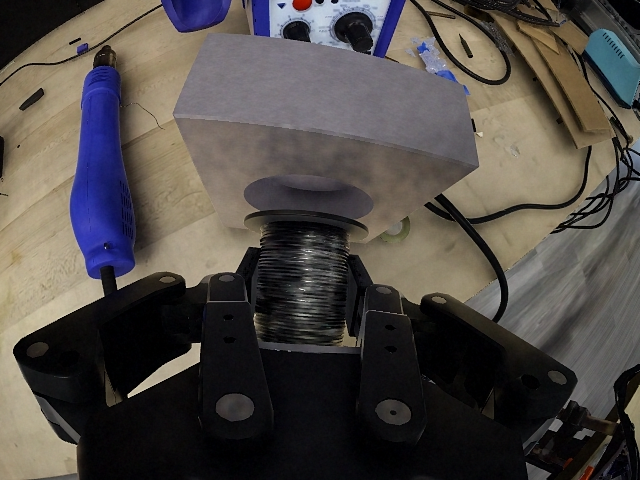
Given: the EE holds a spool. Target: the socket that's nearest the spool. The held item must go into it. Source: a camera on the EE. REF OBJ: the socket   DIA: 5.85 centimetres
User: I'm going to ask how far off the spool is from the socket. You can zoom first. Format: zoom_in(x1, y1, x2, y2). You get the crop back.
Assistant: zoom_in(190, 120, 460, 390)
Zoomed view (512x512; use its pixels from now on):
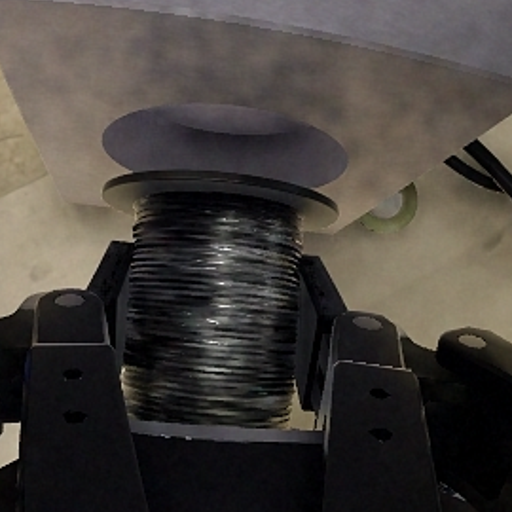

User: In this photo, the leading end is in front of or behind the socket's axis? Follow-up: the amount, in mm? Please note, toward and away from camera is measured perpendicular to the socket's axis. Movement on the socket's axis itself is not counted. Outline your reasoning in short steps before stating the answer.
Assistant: Leading end at [220, 203], socket at [224, 158]
Gap along the axis ≈ 11.1 mm
Pushed straight in, it lands at [224, 159]
Its miss has a component of 0.6 px away from the viewer
Scale that way ≈ 1.48 px/mm
Offset = 0.6 / 1.48 = 0.4 mm
Answer: behind, 0.4 mm

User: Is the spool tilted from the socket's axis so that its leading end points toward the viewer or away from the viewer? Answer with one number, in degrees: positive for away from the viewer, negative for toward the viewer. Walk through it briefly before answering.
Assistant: If it were straight, the spool would be seen about 74° from end-on
It's seen about 77° from end-on
Its rear end leans 77 - 74 = 3° away from the viewer, so its leading end points toward the viewer
Answer: -3

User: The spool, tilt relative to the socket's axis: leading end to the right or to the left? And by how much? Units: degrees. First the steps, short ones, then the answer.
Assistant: Leading end at [220, 203]
30 mm back along its center line: [208, 333]
If it were straight, that would be at [208, 332]
The difference has a component of 0.5 px to the right
At about 4.47 px/mm, that's 0.5 / 4.47 = 0.1 mm
Its rear end leans asin(0.1 / 30) = 0° that way
Answer: 0°
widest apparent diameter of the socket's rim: 247 px
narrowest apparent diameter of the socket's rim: 89 px
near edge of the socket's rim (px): [229, 104]
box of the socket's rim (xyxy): [101, 103, 347, 195]
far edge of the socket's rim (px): [220, 194]
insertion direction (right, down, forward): [0.08, -0.97, 0.24]
